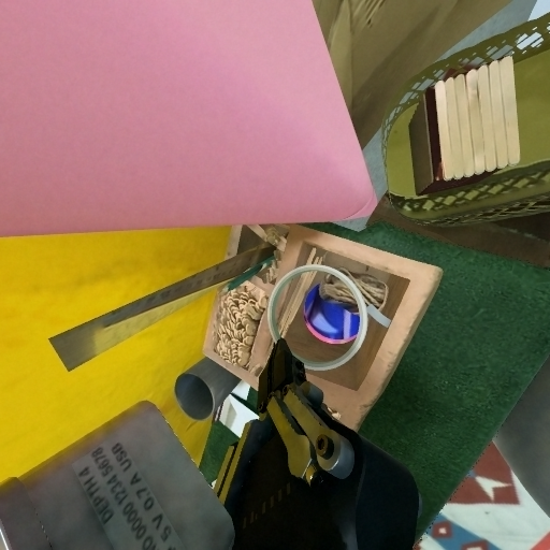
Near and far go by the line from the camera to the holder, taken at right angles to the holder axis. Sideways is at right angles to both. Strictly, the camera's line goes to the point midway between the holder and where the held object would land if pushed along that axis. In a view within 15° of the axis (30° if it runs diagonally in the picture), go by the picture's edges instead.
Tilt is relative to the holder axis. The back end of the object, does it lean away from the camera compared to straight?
No
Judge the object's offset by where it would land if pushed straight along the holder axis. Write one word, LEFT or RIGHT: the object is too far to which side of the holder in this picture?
LEFT
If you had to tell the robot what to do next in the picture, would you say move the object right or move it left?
I'd say move it right.
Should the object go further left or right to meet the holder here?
right
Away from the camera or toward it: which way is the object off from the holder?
toward
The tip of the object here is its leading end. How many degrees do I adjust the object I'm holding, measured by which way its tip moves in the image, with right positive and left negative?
-15°
